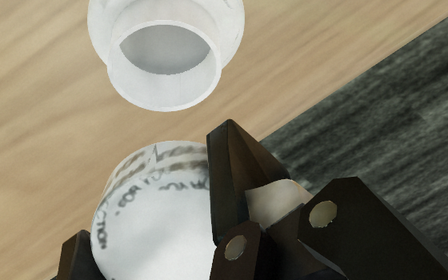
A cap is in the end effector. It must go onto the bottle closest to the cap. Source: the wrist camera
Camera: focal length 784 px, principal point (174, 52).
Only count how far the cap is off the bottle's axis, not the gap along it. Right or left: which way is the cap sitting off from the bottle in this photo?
right

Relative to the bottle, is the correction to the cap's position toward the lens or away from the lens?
Toward the lens

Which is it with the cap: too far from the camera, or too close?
Too far from the camera, 15.1 mm.

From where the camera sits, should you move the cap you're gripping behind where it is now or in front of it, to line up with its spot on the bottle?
In front

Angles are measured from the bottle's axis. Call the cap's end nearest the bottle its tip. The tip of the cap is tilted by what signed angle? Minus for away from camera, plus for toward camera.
-12°

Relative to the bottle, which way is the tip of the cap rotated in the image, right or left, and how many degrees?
Right, 6 degrees

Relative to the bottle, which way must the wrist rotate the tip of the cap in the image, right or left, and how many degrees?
Left, 6 degrees
